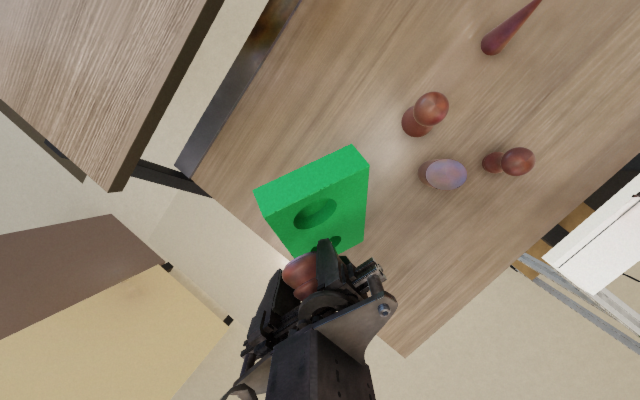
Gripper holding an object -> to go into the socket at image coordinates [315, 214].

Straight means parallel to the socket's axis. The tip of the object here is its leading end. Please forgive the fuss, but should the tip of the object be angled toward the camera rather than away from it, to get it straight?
No

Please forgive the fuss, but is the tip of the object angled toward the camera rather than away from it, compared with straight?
Yes

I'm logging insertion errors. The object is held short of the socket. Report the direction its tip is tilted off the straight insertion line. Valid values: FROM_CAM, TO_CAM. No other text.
TO_CAM

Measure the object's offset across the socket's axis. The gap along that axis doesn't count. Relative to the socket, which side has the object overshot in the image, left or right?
Left

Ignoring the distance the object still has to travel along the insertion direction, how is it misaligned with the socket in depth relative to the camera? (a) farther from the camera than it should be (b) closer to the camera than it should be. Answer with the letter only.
a

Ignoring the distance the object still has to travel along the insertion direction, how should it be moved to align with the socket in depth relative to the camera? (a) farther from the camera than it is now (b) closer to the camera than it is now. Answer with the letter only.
b
